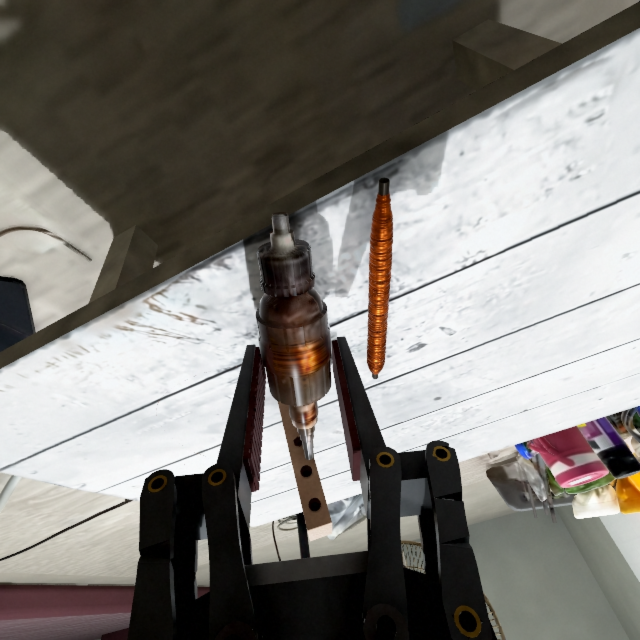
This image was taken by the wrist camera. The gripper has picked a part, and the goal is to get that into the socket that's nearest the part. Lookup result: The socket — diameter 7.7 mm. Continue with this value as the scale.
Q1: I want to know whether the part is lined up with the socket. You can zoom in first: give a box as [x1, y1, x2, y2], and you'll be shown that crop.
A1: [270, 410, 370, 510]
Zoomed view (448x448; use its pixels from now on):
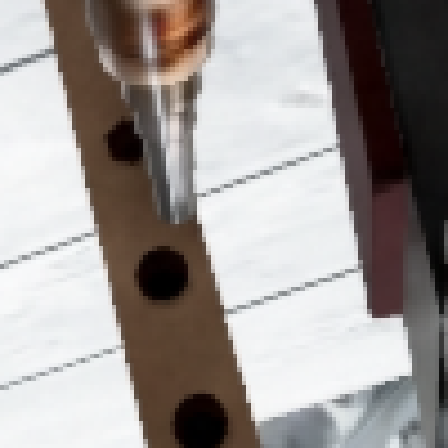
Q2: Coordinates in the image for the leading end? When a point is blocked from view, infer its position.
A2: (177, 209)
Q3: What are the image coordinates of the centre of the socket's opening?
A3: (162, 274)
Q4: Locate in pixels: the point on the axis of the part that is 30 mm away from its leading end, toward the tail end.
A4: (158, 55)
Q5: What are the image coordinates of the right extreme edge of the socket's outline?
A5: (188, 269)
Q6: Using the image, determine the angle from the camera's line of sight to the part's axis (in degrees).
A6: 39 degrees
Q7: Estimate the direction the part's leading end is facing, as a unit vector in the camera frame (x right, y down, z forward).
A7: [0.07, 0.86, 0.50]
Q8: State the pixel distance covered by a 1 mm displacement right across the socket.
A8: 6.9
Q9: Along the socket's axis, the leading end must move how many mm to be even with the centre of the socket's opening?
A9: 14.4 mm
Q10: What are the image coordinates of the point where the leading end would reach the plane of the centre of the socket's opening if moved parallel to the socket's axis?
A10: (182, 245)
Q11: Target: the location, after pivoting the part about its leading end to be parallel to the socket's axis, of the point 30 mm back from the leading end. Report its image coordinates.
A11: (164, 120)
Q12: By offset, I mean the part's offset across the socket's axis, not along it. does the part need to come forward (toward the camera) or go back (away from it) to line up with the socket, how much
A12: forward, 3.4 mm
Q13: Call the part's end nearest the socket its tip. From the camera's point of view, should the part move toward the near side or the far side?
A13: Toward the near side.
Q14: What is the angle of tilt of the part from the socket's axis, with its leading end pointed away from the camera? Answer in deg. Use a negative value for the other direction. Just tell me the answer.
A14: -18
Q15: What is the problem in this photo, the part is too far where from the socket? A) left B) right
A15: B
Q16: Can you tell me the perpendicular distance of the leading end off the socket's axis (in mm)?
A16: 4.9 mm
